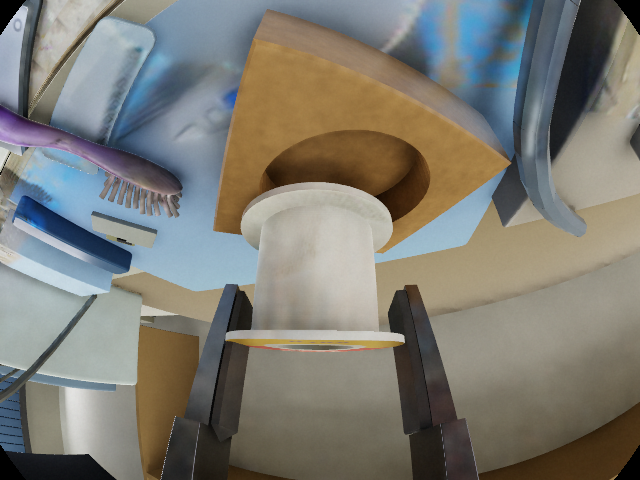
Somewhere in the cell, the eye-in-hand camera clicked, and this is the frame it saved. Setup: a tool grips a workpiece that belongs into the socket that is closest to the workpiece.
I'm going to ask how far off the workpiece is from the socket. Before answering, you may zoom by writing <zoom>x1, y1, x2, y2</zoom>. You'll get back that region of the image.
<zoom>110, 110, 480, 480</zoom>
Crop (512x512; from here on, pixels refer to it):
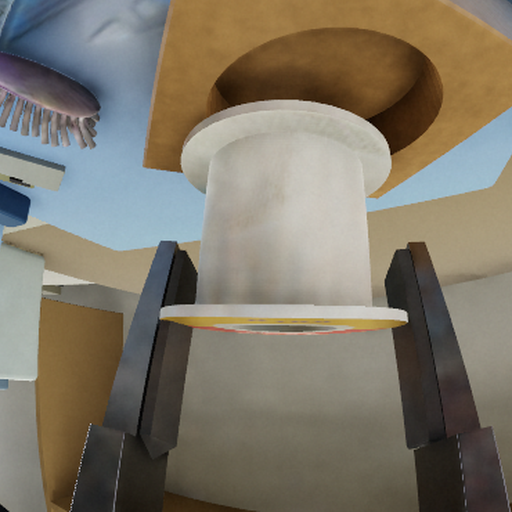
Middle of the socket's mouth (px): [326, 118]
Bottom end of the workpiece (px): [285, 166]
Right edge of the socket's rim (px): [439, 111]
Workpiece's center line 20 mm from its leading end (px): [284, 246]
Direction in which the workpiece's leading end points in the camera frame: [0.01, -0.89, 0.46]
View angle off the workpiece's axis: 60.6°
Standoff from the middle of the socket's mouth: 3.3 mm
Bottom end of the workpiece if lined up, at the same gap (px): [328, 131]
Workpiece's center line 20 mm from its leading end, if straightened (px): [290, 247]
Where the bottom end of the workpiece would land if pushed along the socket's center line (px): [285, 154]
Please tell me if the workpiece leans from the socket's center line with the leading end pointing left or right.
Right
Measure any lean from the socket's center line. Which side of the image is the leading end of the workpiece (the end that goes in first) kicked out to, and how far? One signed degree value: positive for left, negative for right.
-3.5°
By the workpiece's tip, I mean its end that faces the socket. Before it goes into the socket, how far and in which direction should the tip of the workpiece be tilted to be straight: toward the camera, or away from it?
1.9° toward the camera
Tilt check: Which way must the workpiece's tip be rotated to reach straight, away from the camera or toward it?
The tip must be rotated 1.9° toward the camera.
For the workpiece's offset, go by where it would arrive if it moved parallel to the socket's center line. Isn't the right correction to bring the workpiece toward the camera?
Yes
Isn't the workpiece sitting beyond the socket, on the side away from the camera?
Yes
